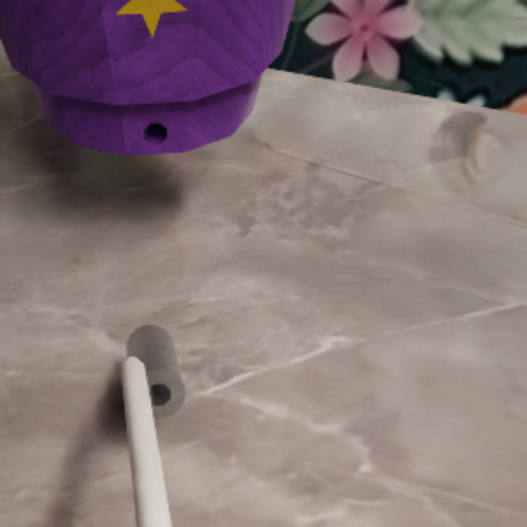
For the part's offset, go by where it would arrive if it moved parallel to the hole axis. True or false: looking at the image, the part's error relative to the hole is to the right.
False
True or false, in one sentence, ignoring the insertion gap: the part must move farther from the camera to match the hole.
True, it must move farther from the camera.
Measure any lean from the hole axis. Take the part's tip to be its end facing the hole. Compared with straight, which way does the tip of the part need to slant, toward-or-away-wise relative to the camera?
Toward the camera
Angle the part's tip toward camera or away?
toward
